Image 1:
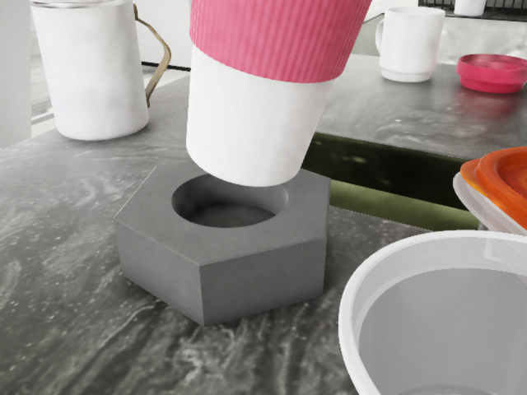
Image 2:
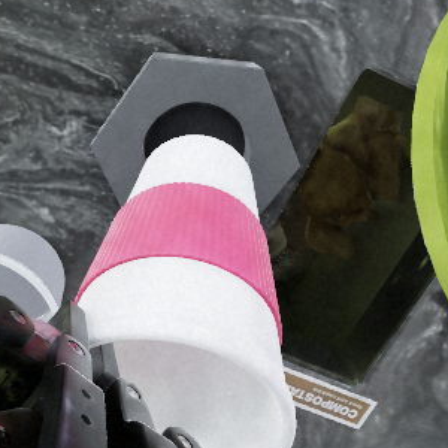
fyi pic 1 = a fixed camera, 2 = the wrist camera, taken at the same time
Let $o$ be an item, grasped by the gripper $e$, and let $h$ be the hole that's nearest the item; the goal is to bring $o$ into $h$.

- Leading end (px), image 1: x=243, y=153
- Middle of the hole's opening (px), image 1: x=229, y=196
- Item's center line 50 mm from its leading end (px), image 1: x=262, y=73
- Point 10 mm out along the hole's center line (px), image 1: x=229, y=181
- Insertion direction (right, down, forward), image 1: [0.00, 0.87, 0.49]
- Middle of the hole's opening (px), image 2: x=195, y=156
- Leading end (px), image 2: x=196, y=183
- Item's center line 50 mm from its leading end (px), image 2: x=189, y=232
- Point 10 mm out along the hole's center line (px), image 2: x=196, y=160
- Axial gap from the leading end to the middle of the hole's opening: 29 mm
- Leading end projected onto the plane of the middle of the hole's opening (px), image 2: x=194, y=169
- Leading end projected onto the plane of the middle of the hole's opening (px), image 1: x=244, y=197

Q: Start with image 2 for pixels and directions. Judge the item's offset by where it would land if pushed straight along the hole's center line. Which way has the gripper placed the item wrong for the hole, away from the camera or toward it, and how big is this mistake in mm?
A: Away from the camera, 9 mm.

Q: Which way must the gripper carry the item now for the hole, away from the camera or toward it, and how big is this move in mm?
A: Toward the camera, 9 mm.

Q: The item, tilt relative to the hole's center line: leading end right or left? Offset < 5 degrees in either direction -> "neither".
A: Right

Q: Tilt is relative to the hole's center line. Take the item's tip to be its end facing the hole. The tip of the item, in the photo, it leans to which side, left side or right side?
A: right

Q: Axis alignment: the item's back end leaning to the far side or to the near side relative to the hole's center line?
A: Far side

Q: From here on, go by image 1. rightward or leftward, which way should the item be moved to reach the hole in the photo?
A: leftward
